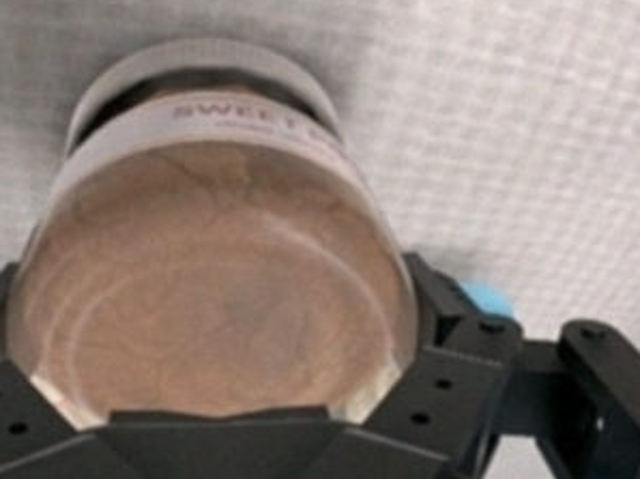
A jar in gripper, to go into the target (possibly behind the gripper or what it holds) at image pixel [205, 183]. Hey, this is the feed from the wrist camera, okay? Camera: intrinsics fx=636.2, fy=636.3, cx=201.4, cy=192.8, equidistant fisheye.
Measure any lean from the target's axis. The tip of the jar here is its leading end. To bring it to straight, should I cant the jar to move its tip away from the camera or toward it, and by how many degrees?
Tip toward the camera, 15°
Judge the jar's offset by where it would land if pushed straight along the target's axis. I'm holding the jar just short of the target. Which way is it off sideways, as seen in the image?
Right.
